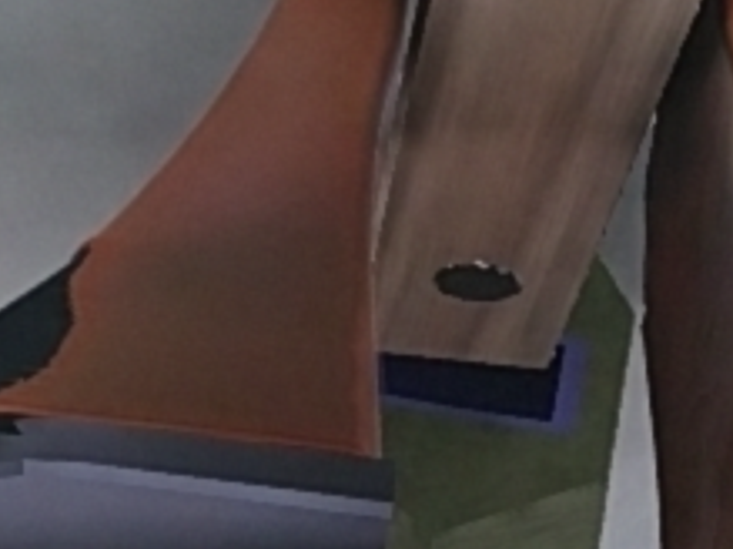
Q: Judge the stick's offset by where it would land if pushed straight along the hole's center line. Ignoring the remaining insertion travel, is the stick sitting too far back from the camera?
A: No.

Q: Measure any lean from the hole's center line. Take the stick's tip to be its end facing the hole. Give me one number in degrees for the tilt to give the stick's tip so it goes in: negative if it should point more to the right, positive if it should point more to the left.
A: -7.1°

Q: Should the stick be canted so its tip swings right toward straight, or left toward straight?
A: Right

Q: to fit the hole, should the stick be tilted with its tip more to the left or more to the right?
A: right

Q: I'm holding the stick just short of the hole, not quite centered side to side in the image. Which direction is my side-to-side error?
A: Leftward.

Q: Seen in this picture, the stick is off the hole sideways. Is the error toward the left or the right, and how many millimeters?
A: Toward the left, 1.1 mm

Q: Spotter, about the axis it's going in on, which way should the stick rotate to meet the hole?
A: Clockwise

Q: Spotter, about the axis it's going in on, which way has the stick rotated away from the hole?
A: Counterclockwise
